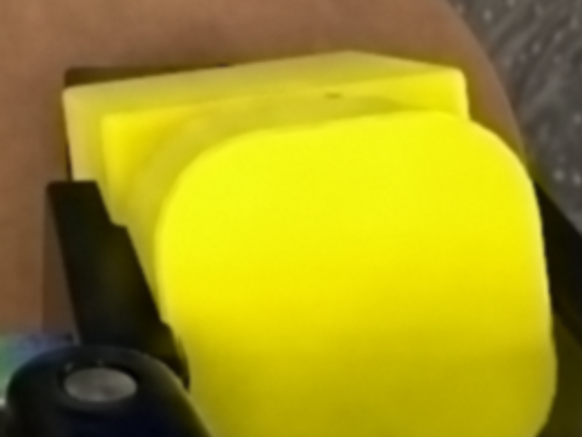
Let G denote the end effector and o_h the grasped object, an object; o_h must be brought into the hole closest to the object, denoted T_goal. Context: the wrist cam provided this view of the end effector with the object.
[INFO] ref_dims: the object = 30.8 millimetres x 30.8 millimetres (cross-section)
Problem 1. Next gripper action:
Swing the object's back end 8 degrees up in the image and 7 degrees away from the camera, pivoting on its leading end. Roll it 6 degrees clockwise, as seen from its back end. Then guide it straight in.

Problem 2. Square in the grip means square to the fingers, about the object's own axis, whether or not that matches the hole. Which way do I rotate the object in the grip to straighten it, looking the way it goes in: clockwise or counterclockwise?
clockwise

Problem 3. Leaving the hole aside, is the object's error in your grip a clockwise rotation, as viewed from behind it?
No

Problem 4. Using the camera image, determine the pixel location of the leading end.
[227, 215]

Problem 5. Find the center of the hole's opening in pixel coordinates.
[216, 213]

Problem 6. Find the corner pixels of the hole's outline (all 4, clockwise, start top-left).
[63, 67], [353, 62], [369, 359], [74, 369]

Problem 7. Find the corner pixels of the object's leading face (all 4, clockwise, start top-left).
[61, 87], [357, 49], [391, 342], [98, 380]

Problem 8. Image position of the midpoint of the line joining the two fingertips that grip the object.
[282, 278]

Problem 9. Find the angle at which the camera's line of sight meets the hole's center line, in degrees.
16 degrees

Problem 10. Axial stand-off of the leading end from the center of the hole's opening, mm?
5.1 mm

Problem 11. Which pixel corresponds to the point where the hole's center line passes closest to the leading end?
[229, 212]

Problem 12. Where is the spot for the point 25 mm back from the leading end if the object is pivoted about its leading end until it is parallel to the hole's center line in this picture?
[303, 208]

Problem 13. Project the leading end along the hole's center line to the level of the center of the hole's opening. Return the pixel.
[214, 216]
